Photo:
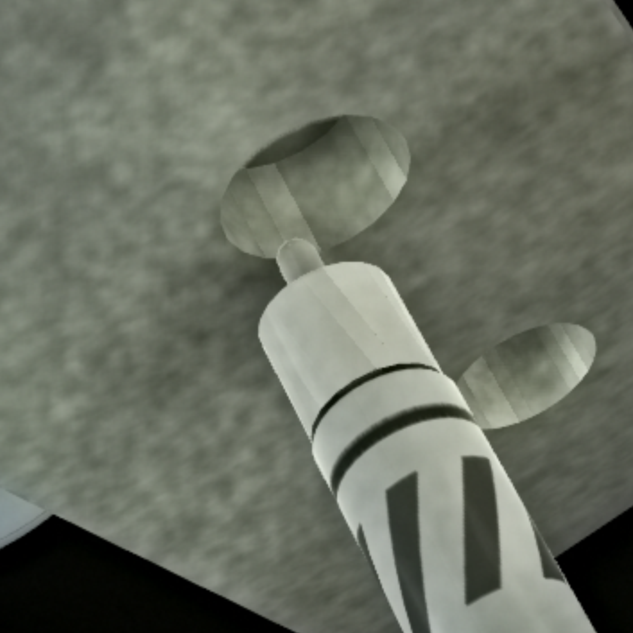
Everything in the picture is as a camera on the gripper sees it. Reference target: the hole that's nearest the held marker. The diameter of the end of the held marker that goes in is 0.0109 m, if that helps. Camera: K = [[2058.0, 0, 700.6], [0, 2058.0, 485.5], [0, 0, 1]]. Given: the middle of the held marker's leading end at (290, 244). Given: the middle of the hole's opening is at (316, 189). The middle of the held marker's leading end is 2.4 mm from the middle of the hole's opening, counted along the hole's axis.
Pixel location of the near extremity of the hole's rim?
(286, 131)
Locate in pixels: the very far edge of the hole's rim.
(344, 242)
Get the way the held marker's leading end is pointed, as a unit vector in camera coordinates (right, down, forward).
[-0.47, -0.76, 0.44]
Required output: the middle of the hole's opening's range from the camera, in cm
16.6 cm
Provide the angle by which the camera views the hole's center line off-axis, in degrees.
53
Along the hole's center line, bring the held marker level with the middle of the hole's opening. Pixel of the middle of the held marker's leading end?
(278, 222)
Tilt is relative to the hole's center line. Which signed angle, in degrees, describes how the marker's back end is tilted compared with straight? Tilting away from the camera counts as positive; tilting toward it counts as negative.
-2°
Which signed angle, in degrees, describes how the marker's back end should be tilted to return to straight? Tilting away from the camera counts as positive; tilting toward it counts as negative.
+2°
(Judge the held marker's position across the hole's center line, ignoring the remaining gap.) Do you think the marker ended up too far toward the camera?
No
